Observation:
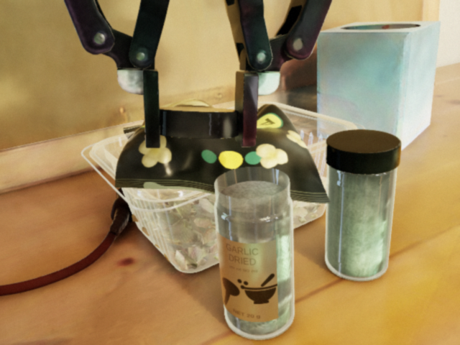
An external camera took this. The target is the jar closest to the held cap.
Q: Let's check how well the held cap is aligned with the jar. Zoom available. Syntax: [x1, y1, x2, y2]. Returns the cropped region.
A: [60, 40, 290, 270]
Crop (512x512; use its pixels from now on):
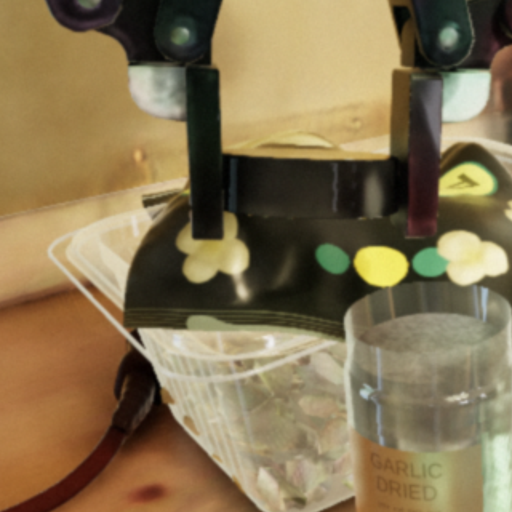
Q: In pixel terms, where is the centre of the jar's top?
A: (429, 345)
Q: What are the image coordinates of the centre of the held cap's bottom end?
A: (306, 207)
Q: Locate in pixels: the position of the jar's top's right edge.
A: (506, 339)
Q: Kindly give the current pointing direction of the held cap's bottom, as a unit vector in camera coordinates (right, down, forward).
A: [-0.04, 0.98, 0.20]
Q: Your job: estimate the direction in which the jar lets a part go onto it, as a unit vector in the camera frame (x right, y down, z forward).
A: [0.07, 0.91, 0.40]
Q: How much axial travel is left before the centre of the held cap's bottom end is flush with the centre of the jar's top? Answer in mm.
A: 31.2 mm
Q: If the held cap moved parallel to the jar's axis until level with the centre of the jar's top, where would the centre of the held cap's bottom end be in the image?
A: (319, 324)
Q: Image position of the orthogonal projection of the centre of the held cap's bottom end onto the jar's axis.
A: (422, 221)
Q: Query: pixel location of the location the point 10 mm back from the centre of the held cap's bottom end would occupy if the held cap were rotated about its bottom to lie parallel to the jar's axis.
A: (301, 167)
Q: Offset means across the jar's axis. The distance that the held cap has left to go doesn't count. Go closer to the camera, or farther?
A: Closer.
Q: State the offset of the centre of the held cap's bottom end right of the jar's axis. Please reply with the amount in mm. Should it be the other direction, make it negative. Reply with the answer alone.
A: -26.6
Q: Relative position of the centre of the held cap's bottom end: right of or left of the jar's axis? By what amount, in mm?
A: 26.6 mm left
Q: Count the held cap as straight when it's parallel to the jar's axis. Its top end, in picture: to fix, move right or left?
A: left
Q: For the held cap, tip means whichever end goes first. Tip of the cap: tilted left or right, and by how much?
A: Left by 7°
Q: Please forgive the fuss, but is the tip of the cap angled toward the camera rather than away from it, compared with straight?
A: Yes
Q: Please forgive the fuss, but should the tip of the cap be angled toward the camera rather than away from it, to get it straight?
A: No
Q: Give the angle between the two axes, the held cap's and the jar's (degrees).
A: 14
